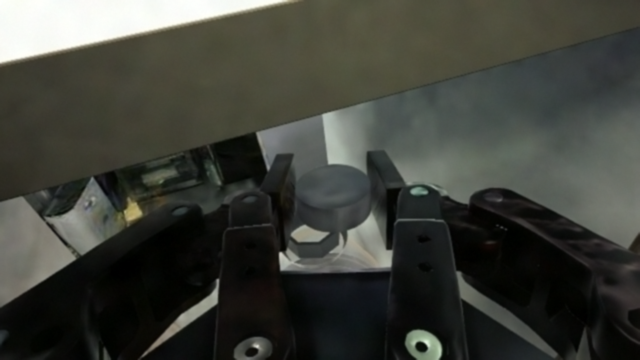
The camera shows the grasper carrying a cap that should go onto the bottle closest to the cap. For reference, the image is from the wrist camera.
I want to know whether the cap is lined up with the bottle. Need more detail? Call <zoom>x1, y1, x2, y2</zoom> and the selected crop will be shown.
<zoom>220, 100, 420, 300</zoom>
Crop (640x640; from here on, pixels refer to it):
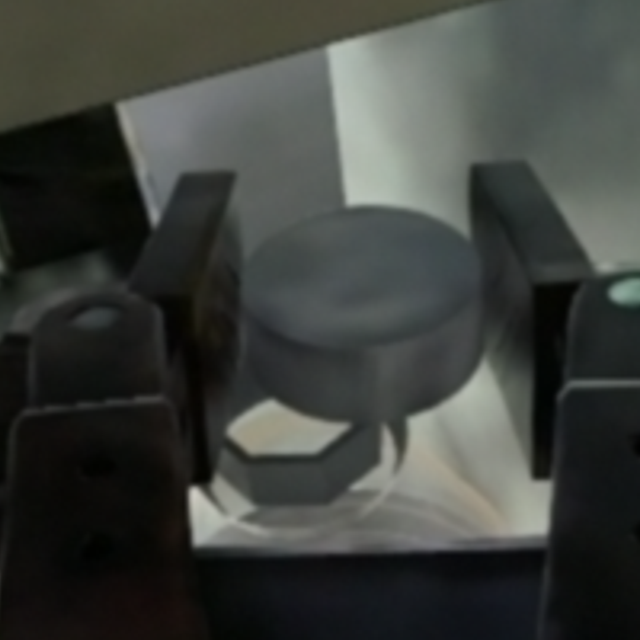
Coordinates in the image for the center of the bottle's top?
[289, 394]
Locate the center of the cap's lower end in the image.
[366, 345]
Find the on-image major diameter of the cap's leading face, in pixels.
235 px
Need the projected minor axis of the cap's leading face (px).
148 px
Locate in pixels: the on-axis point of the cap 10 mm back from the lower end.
[360, 277]
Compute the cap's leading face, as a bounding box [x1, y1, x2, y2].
[249, 276, 484, 426]
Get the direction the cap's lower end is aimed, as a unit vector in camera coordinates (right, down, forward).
[0.09, 0.82, 0.57]
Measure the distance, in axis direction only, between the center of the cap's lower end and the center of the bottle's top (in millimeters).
3.5 mm
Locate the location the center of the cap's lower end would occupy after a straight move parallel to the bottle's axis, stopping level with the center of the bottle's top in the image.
[368, 366]
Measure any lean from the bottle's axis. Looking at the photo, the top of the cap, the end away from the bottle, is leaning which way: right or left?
right
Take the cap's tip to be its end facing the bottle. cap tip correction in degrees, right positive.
2.1
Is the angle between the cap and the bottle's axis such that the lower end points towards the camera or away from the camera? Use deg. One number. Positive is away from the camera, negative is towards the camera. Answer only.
-6.2
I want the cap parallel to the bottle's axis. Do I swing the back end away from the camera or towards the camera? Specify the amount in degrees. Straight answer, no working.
Towards, 6.2 degrees
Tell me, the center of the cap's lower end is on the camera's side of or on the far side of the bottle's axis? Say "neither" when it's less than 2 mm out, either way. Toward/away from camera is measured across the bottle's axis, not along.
Far side
